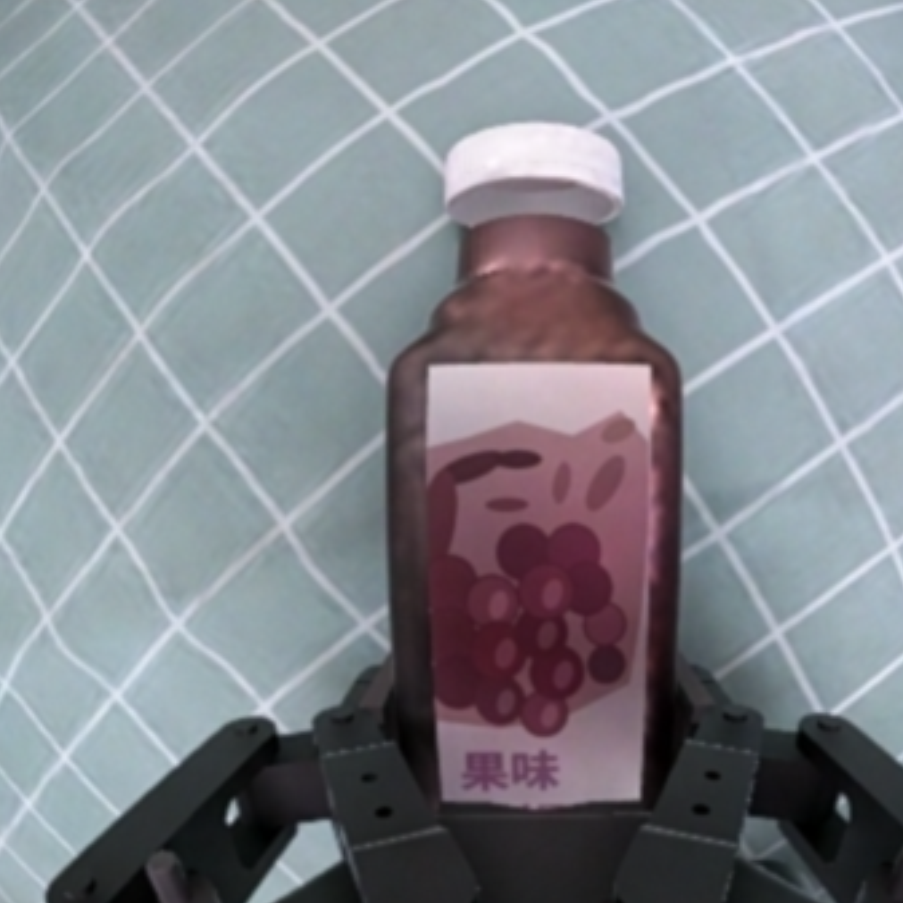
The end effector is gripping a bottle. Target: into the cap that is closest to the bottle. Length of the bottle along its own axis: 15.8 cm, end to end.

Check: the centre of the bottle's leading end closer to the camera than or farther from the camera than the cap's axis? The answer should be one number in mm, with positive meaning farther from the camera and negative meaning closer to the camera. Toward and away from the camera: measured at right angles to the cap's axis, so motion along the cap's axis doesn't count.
1.9
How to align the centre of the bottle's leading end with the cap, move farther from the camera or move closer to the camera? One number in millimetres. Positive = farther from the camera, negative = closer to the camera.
-1.9
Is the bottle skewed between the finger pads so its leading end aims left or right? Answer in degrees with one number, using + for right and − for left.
0
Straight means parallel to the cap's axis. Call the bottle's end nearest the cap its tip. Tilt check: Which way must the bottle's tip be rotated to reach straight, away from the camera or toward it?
The tip must be rotated 9° toward the camera.
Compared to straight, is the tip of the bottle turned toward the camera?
No
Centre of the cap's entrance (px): [534, 208]
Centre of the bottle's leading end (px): [534, 247]
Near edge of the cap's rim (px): [533, 179]
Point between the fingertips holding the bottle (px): [535, 684]
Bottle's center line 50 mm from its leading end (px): [535, 453]
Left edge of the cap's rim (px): [453, 211]
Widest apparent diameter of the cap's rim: 160 px
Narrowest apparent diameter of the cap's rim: 51 px
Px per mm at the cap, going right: 4.4
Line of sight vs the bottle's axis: 64°
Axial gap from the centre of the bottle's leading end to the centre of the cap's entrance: 9.6 mm
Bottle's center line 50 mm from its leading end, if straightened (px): [537, 454]
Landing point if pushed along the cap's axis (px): [534, 211]
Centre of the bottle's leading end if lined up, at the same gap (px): [534, 245]
